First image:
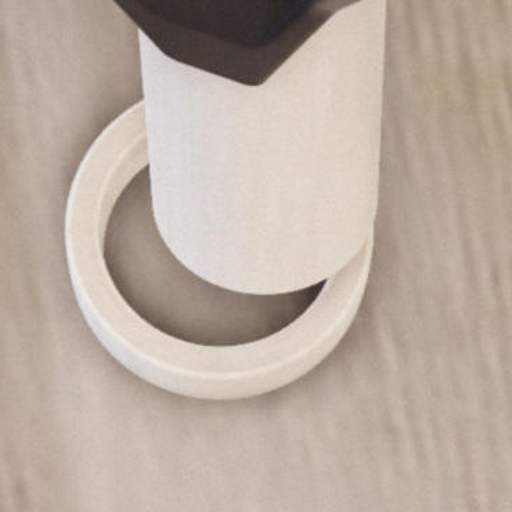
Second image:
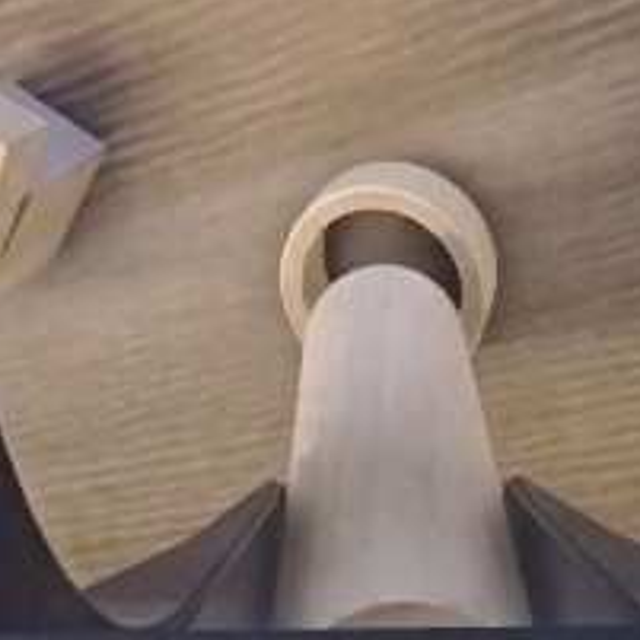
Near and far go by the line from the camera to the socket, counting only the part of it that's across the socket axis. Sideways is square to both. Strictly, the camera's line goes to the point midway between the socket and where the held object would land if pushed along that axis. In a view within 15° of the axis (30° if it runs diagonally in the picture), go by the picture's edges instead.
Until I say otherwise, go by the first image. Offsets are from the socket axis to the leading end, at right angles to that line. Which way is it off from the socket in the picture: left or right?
Right

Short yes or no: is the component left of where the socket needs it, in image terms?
No

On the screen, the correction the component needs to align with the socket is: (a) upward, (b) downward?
(b) downward

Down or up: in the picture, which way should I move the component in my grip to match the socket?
down

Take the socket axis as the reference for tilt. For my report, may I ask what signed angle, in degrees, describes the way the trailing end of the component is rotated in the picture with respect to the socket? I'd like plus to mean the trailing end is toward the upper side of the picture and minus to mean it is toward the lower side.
+16°
